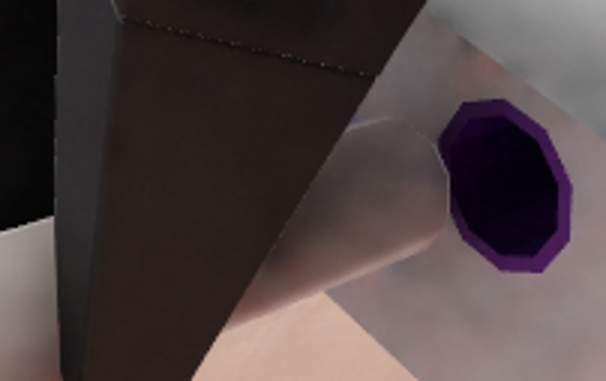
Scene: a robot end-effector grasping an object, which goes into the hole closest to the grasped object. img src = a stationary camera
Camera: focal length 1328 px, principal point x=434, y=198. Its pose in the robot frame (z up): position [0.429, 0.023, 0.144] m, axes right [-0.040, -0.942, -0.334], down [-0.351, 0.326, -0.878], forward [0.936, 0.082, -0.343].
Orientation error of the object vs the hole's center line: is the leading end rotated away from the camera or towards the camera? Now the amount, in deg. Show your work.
Leading end at x=413, y=178
50 mm back along its center line: x=38, y=312
If it were straight, that would be at x=38, y=322
The difference has a component of 3.2 px towards the camera
At about 4.21 px/mm, that's 3.2 / 4.21 = 0.8 mm
Its back end leans asin(0.8 / 50) = 1° that way, so its leading end points away from the camera
Final answer: away, 1°
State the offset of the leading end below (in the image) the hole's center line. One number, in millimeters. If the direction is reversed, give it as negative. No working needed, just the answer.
-4.9
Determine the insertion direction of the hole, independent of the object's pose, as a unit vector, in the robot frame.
[0.67, -0.71, -0.20]
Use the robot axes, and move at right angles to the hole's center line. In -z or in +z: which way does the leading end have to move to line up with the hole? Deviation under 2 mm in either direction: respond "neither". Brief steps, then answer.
Move down in the image ≈ 4.9 mm, along [-0.34, -0.05, -0.94]
Move away from the camera ≈ -7.5 mm, along [0.66, 0.70, -0.27]
z: 4.9 × -0.94 + -7.5 × -0.27 = -2.6 mm
Final answer: -z
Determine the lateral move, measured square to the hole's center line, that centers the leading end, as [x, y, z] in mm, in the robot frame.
[-6.6, -5.5, -2.6]
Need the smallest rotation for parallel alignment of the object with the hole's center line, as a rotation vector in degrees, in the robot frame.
[-1, -1, -1]
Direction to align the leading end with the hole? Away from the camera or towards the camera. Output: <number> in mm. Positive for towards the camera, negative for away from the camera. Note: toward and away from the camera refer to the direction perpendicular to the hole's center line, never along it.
7.5
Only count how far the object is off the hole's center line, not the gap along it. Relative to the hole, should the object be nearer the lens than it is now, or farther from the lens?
Nearer
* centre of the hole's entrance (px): x=502, y=187
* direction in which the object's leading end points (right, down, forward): [0.71, -0.27, 0.65]
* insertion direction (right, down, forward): [0.71, -0.29, 0.64]
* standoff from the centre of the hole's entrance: 5.9 mm
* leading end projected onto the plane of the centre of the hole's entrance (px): x=448, y=164
